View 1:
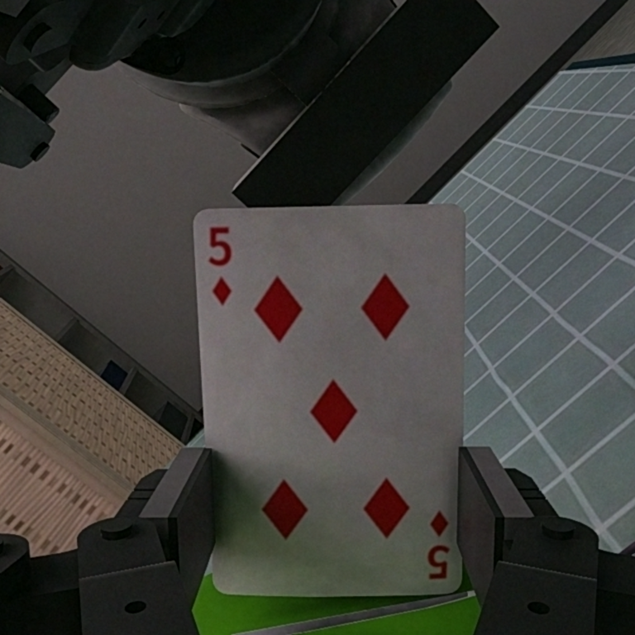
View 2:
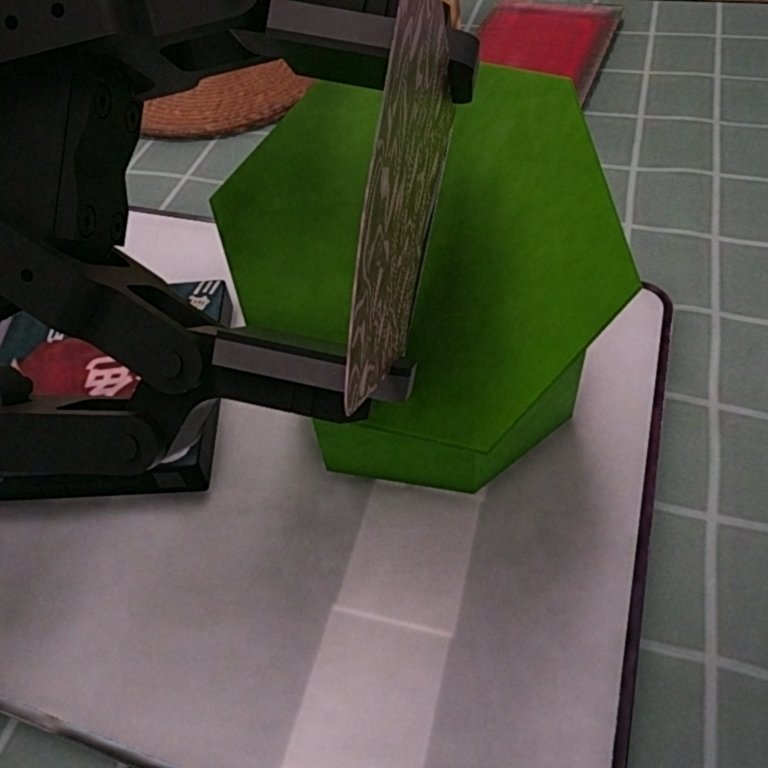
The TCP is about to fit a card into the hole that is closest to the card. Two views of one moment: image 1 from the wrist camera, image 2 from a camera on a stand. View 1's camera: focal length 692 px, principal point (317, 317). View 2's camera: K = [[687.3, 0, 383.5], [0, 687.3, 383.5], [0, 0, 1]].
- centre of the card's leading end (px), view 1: (336, 594)
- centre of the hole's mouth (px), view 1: (340, 620)
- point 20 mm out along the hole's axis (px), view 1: (322, 537)
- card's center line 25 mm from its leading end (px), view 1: (334, 488)
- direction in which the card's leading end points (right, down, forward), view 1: [0.02, 0.99, 0.17]
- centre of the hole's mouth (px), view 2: (419, 241)
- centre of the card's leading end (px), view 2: (425, 237)
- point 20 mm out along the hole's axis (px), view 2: (417, 216)
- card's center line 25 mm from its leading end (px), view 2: (417, 226)
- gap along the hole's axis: 5.2 mm
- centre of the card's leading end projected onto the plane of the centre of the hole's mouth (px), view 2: (426, 243)
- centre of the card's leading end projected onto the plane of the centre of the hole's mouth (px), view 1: (341, 615)
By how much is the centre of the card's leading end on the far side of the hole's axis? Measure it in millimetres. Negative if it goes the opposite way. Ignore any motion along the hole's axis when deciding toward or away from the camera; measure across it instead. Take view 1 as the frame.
1.6
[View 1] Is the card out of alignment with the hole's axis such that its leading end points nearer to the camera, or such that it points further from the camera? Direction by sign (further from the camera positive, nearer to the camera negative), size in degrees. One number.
2
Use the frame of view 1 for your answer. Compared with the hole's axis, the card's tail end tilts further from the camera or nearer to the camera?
nearer
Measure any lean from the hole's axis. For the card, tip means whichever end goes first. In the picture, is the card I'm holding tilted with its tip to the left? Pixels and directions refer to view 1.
Yes
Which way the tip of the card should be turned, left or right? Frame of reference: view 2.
It should be turned to the left.
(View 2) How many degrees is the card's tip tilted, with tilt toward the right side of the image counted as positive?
3°
